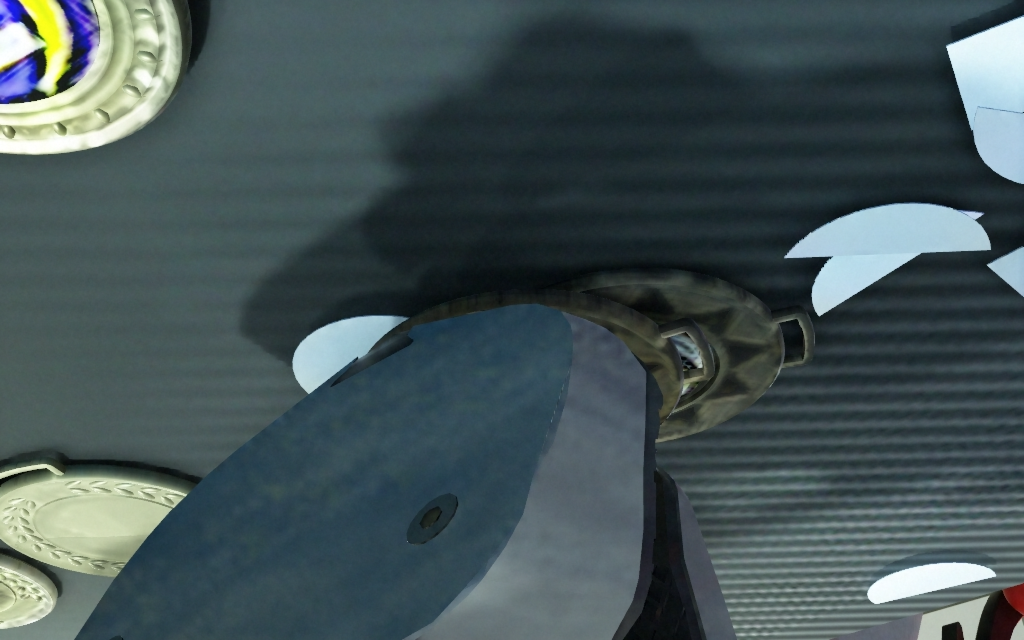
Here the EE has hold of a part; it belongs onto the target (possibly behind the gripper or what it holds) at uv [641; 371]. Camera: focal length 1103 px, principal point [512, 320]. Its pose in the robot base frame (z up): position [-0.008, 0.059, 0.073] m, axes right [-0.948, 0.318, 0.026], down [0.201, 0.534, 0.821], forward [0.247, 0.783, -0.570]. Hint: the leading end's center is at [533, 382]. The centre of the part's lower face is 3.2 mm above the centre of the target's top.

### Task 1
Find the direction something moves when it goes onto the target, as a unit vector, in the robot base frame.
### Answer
[0.00, 0.00, -1.00]

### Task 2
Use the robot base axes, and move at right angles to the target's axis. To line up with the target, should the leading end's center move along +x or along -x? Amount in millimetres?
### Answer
-x, 11.4 mm

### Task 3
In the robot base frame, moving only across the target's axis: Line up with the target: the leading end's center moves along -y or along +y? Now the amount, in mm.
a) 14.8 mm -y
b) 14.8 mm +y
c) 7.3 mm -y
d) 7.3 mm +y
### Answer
d

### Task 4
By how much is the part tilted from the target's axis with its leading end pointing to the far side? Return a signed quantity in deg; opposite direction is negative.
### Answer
1.2

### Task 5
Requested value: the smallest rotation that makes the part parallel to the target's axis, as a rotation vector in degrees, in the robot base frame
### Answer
[-1, 2, 0]

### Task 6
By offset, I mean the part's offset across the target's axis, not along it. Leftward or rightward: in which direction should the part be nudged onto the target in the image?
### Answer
Rightward

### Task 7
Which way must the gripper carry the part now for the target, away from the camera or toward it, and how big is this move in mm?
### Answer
Away from the camera, 4.5 mm.

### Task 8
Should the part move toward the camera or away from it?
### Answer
away

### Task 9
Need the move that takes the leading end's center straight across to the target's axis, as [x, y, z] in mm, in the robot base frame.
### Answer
[-11.4, 7.3, 0.0]

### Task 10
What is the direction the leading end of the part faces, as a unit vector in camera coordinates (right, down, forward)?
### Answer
[-0.06, -0.81, 0.59]

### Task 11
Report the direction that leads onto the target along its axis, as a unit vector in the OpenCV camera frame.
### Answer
[-0.03, -0.82, 0.57]

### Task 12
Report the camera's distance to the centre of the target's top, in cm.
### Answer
13.4 cm

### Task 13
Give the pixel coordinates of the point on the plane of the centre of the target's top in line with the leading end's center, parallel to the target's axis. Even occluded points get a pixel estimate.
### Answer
[532, 359]
